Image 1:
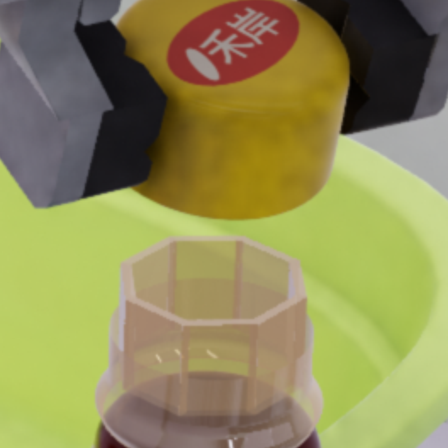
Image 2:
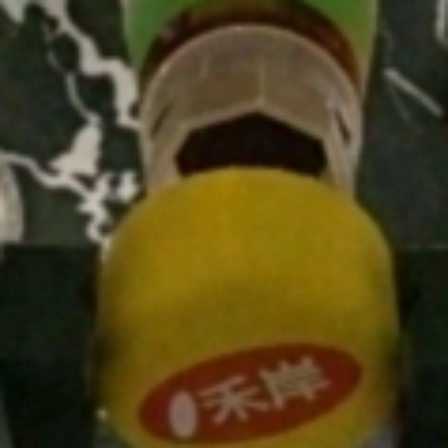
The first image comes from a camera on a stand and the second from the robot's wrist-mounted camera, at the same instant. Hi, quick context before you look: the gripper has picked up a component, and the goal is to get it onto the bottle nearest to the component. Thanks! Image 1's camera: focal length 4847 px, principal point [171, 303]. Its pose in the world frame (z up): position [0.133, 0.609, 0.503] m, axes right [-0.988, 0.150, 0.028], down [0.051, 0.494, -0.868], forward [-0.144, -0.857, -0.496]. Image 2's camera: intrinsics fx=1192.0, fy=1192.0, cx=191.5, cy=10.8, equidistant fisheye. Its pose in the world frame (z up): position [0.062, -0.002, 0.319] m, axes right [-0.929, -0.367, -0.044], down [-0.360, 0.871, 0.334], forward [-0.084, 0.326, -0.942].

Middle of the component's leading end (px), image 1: [214, 147]
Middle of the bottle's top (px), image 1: [212, 279]
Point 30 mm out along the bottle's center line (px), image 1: [219, 76]
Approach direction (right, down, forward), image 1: [-0.03, 0.87, 0.50]
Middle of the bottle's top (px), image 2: [249, 193]
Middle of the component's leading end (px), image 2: [246, 279]
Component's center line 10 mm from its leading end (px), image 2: [246, 345]
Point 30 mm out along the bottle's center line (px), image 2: [248, 334]
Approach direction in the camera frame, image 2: [0.04, -0.33, 0.94]
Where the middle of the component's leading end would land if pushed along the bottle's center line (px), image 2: [247, 193]
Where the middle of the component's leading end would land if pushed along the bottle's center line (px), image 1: [210, 279]
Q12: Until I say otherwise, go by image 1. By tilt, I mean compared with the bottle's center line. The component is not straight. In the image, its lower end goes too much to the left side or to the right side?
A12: left
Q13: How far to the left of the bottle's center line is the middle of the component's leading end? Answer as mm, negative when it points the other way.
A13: 0.3
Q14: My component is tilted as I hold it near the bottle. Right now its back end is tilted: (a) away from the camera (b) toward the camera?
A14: b
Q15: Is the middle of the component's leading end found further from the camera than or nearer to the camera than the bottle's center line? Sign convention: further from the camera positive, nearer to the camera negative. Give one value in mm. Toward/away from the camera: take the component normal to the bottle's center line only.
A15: -0.1
